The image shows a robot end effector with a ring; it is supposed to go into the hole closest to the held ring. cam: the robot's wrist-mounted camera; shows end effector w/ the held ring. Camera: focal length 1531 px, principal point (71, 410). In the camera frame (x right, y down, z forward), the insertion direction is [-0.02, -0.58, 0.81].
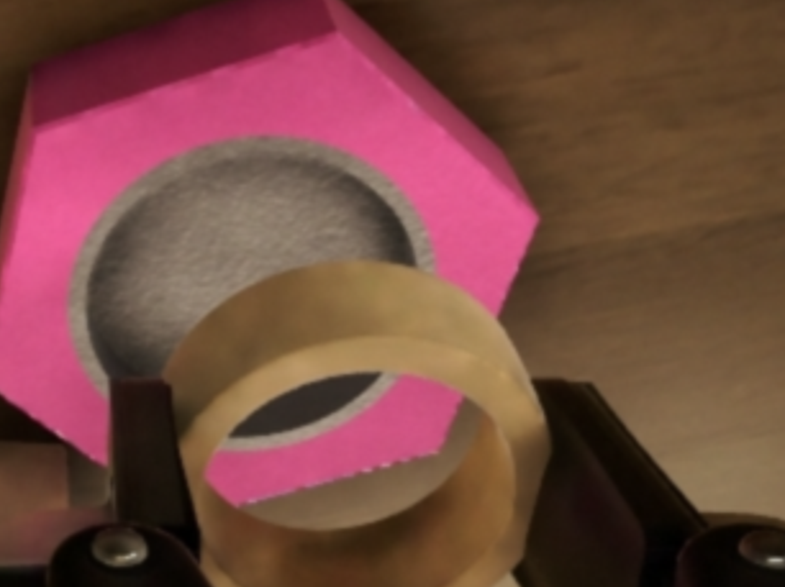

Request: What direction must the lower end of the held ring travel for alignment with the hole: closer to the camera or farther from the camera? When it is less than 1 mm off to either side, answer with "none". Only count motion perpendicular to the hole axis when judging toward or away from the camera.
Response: farther

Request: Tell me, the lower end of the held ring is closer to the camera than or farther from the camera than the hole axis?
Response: closer

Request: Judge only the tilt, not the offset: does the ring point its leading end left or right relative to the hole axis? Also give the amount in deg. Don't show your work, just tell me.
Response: right, 1°
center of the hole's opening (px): (251, 304)
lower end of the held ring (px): (334, 416)
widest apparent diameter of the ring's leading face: 375 px
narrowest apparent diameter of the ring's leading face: 292 px
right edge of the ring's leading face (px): (520, 373)
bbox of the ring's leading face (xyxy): [150, 257, 520, 554]
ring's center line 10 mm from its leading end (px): (348, 473)
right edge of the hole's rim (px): (416, 261)
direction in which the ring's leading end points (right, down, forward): [-0.01, -0.59, 0.81]
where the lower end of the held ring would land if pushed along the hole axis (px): (293, 268)
